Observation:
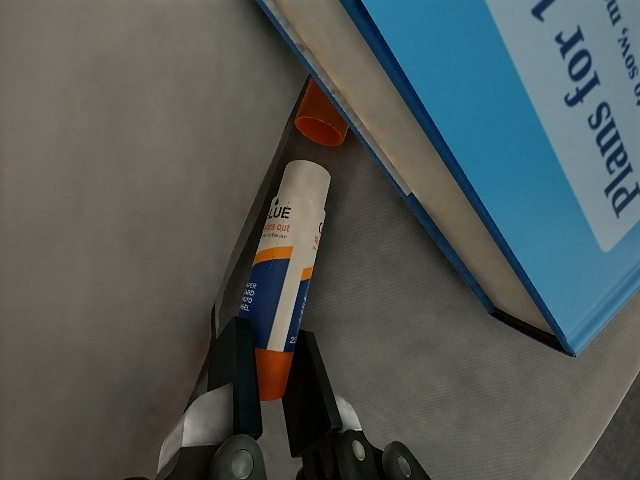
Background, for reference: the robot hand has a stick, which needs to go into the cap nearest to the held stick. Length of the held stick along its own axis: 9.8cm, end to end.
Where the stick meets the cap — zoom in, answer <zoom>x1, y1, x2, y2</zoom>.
<zoom>140, 50, 430, 340</zoom>
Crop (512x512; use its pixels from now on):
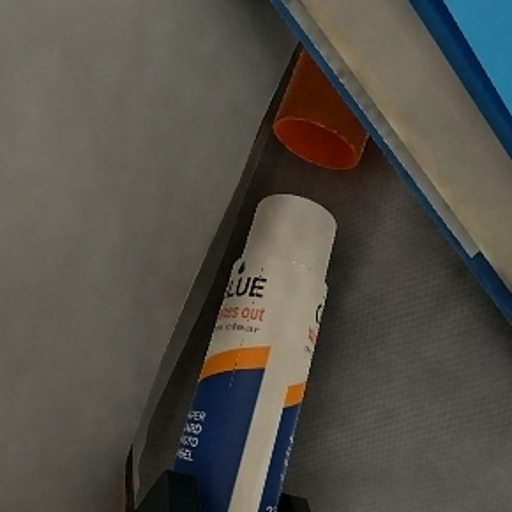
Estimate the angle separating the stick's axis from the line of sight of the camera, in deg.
59 degrees
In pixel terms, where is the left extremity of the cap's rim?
(276, 127)
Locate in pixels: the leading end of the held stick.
(296, 219)
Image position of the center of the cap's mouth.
(315, 145)
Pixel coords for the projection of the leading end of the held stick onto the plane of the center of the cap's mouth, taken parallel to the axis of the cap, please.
(324, 147)
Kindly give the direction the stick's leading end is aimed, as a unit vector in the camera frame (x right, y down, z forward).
[0.22, -0.93, 0.29]
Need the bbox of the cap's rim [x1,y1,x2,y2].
[276, 119, 355, 167]
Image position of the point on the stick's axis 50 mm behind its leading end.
(251, 387)
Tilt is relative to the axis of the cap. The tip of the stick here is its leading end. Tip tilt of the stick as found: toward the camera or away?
As found, the tip is tilted 17° away from the camera.
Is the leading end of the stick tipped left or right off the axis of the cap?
Left
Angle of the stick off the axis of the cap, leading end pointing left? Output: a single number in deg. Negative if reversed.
5
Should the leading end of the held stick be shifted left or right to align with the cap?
Left
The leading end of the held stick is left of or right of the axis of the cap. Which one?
Right
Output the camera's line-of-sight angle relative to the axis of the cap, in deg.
67 degrees
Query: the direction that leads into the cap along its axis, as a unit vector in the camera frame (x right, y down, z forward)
[0.36, -0.93, 0.02]
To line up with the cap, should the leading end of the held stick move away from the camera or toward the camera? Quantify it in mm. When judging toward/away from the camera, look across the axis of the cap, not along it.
Away, 0.9 mm
